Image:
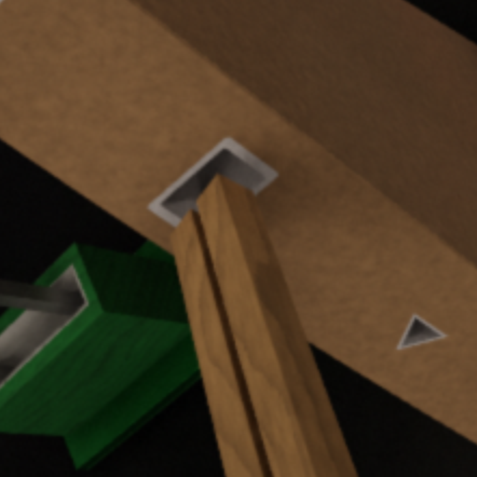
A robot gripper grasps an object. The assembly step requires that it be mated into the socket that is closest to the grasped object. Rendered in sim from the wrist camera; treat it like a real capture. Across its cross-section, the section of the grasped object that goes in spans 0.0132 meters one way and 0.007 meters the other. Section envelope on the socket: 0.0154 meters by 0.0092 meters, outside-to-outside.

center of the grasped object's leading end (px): [211, 213]
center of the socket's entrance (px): [212, 191]
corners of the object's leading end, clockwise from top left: [217, 171], [254, 191], [205, 253], [168, 235]
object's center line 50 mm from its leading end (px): [279, 443]
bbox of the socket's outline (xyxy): [159, 147, 266, 232]
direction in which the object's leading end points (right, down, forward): [-0.21, -0.41, 0.89]
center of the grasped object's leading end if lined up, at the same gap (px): [214, 224]
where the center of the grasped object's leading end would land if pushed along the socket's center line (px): [209, 180]

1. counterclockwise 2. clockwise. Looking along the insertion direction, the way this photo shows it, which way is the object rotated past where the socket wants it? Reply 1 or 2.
1

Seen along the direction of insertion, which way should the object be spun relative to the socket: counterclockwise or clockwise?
It should be spun clockwise.

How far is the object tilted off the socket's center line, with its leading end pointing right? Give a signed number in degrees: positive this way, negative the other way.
-7

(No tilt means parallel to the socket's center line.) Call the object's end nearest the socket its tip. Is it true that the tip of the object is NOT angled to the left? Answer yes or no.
no

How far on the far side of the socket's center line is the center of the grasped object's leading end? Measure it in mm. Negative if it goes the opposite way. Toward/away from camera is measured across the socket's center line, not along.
-2.2

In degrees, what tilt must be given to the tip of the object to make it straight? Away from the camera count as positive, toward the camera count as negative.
-7°
